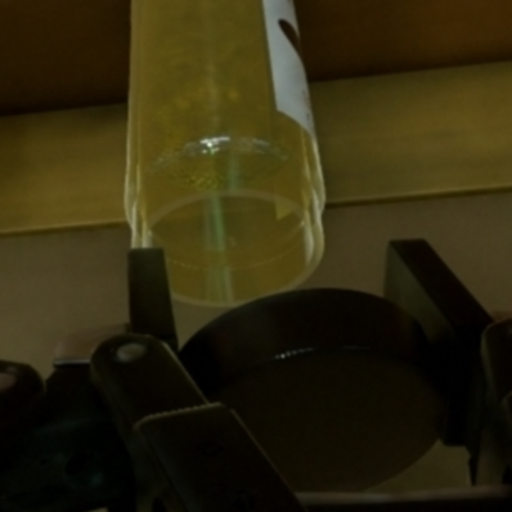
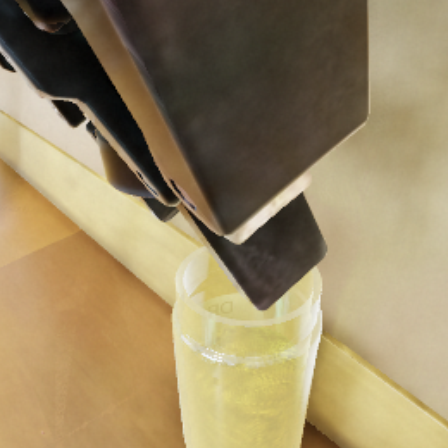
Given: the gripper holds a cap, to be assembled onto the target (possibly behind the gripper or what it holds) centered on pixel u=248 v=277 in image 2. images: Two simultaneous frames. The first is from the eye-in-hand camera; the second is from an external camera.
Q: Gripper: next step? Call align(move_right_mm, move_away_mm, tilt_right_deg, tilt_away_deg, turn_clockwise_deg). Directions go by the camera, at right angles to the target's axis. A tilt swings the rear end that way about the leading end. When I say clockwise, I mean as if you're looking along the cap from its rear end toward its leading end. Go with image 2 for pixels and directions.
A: align(12.5, -3.3, 8, -1, 0)
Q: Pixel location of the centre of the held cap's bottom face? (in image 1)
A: (296, 375)
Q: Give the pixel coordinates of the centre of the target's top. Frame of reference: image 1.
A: (227, 252)
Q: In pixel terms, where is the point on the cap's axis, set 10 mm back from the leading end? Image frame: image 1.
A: (309, 425)
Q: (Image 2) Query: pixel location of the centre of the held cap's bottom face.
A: (200, 153)
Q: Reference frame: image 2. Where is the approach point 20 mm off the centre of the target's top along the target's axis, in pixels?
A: (252, 210)
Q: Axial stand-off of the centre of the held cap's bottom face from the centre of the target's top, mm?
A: 33 mm
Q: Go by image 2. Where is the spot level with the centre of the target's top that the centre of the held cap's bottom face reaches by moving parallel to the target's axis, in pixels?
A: (201, 269)
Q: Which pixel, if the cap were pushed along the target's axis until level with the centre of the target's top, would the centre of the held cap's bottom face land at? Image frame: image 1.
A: (278, 224)
